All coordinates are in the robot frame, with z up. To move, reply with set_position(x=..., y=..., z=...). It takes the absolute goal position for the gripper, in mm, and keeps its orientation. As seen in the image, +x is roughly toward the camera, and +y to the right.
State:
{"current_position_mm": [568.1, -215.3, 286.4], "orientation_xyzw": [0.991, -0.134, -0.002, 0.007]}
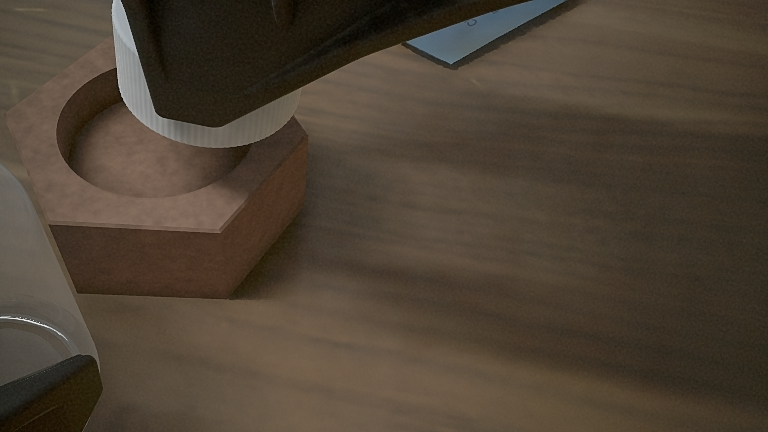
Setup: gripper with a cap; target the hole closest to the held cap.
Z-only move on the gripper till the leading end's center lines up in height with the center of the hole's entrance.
set_position(x=568.1, y=-215.3, z=272.8)
